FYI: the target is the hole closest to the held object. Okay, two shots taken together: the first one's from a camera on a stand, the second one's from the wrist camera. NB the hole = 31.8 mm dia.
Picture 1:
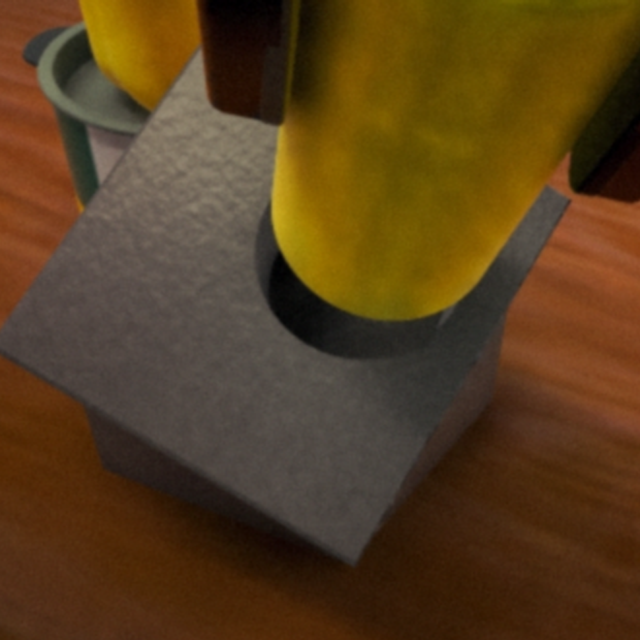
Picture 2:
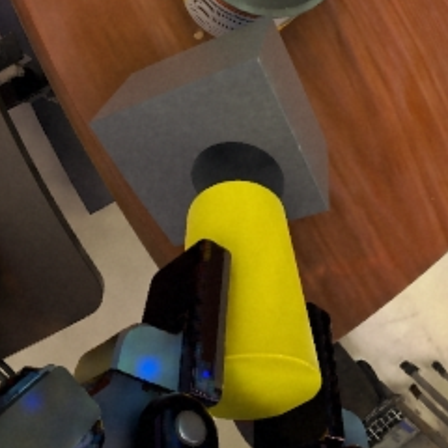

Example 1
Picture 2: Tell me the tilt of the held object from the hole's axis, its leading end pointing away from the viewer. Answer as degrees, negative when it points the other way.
+7

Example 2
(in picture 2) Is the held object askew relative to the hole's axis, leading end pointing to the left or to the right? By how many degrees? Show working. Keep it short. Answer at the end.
Leading end at [236, 220]
50 mm back along its center line: [247, 360]
If it were straight, that would be at [202, 368]
The difference has a component of 40.3 px to the right
At about 4.59 px/mm, that's 40.3 / 4.59 = 8.8 mm
Its back end leans asin(8.8 / 50) = 10° that way, so its leading end points to the left
=> left, 10 degrees

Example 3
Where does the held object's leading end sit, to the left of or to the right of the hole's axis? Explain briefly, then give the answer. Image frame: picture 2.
Leading end at [236, 220], hole at [237, 181]
Gap along the axis ≈ 18.0 mm
Pushed straight in, it lands at [244, 183]
Its miss has a component of 7.8 px to the right
Scale that way ≈ 2.98 px/mm
Offset = 7.8 / 2.98 = 2.6 mm
=> right

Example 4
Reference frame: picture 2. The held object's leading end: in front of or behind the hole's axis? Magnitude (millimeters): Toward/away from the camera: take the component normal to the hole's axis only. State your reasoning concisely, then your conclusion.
Picture 2: leading end at [236, 220], hole at [237, 181]
Picture 1: leading end at [386, 214], hole at [362, 253]
Let g be the gap along the axis, d the offset away from picture 2's camera, and s the offset to the right in picture 2
s ≈ 2.6 mm
In picture 2 it looks 11.6 mm out along the axis: 0.64 g + 0.77 d - 0.01 s = 11.6
In picture 1 it looks 5.4 mm out along the axis: 0.23 g - 0.84 d + 0.5 s = 5.4
Solving: g = 18.1 mm, d = 0.1 mm
=> behind, 0.1 mm
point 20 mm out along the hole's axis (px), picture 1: [368, 217]
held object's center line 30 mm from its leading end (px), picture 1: [439, 76]
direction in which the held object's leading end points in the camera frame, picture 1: [-0.21, 0.31, 0.93]
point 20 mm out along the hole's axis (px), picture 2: [226, 222]
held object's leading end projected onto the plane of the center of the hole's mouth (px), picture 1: [379, 248]

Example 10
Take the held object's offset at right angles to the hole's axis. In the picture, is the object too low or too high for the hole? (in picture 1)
It's too high in the picture.

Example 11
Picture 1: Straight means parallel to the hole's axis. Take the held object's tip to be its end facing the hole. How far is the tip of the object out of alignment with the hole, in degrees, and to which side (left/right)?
6 degrees, left

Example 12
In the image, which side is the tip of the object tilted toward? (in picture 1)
Left
